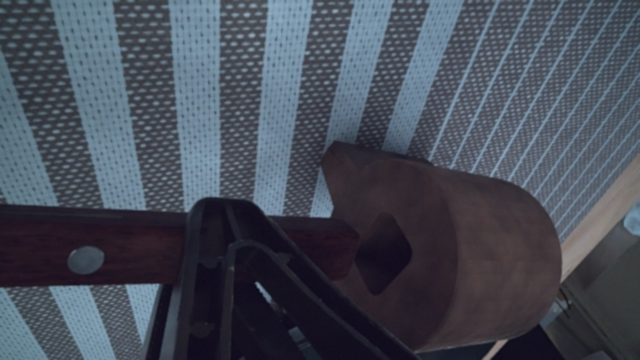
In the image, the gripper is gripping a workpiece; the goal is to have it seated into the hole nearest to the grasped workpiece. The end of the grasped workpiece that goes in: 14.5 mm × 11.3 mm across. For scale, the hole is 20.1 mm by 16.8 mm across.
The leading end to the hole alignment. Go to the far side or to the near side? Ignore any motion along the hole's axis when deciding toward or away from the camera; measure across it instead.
Near side
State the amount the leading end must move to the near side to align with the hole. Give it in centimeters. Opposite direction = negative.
0.32
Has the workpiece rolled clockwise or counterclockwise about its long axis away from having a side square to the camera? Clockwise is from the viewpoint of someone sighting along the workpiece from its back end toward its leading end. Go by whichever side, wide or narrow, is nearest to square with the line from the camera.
Clockwise
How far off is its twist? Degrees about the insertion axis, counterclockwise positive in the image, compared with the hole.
+21
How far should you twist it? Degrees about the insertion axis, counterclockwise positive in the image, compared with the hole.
-21
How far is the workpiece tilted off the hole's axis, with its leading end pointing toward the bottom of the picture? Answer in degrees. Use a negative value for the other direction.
-1
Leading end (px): (346, 249)
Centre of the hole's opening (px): (380, 253)
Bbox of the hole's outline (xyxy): [349, 205, 416, 301]
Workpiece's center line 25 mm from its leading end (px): (262, 247)
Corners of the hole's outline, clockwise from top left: (386, 205), (416, 255), (373, 301), (349, 252)
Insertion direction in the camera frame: [0.81, 0.11, 0.57]
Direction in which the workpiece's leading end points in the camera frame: [0.81, 0.10, 0.58]
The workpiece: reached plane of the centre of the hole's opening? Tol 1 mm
No
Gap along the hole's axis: 0.93 cm
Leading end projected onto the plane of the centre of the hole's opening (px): (372, 250)
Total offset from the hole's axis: 0.33 cm
